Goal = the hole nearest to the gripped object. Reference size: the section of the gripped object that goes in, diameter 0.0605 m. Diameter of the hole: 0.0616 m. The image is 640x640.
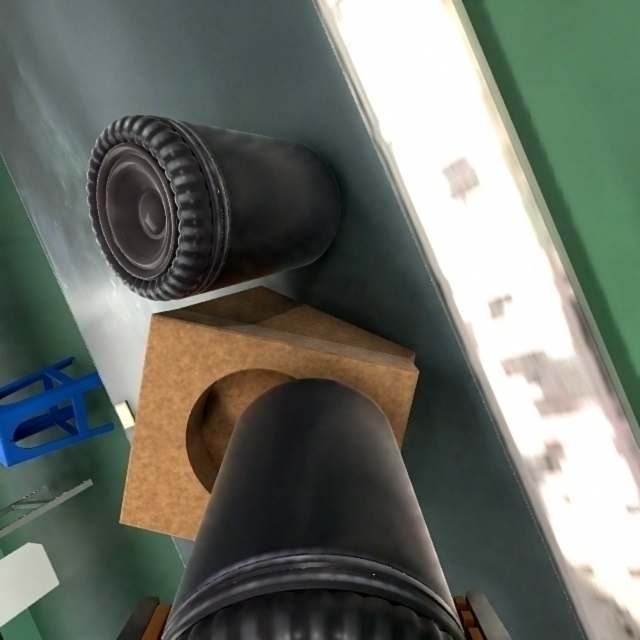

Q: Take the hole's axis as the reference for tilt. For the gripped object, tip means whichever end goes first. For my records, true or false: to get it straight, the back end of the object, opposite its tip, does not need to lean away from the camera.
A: True
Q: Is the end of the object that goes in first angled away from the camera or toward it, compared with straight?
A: toward
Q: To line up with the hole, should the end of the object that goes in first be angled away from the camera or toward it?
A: away
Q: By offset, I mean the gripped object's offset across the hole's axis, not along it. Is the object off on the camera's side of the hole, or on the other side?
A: the camera's side
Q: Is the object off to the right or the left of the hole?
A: It's off to the right.
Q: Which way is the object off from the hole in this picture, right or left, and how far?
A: Right, 19.7 mm
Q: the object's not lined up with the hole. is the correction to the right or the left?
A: to the left
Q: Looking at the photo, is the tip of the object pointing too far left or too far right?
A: It's pointing too far left.
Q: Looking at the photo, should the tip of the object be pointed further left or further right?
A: It should be pointed further right.
